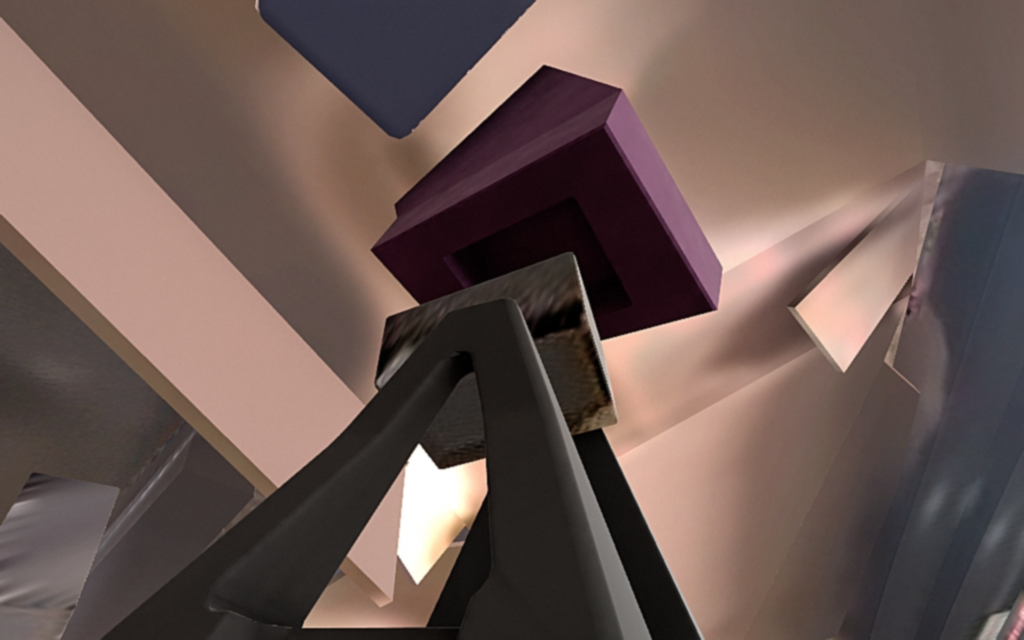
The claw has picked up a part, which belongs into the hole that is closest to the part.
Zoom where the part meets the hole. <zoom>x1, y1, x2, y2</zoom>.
<zoom>350, 110, 750, 510</zoom>
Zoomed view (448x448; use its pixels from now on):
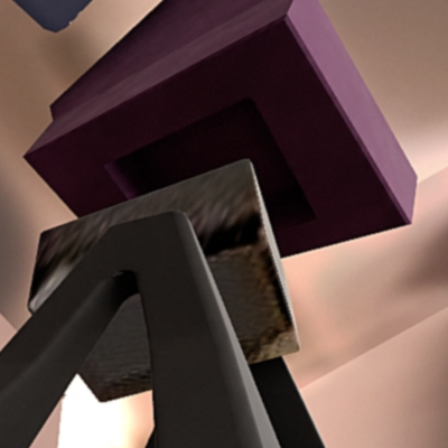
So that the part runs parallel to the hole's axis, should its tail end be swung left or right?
Left
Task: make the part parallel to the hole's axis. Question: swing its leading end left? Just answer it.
No
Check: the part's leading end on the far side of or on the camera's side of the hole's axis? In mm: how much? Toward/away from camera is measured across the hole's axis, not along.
6.0 mm to the camera's side
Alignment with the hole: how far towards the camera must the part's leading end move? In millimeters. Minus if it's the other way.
-6.0
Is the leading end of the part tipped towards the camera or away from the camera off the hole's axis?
Away
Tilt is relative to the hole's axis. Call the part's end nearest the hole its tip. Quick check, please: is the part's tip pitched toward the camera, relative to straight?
No
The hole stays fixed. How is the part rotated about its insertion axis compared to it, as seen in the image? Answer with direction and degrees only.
clockwise 14 degrees
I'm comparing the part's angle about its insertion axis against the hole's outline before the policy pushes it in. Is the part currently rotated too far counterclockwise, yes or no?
No.
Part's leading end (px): (168, 252)
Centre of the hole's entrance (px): (207, 190)
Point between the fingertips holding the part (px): (195, 278)
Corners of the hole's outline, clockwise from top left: (96, 167), (248, 96), (328, 216), (175, 261)
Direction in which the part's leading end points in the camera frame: [-0.02, -0.67, 0.74]
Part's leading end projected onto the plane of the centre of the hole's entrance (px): (208, 170)
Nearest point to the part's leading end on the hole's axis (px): (167, 272)
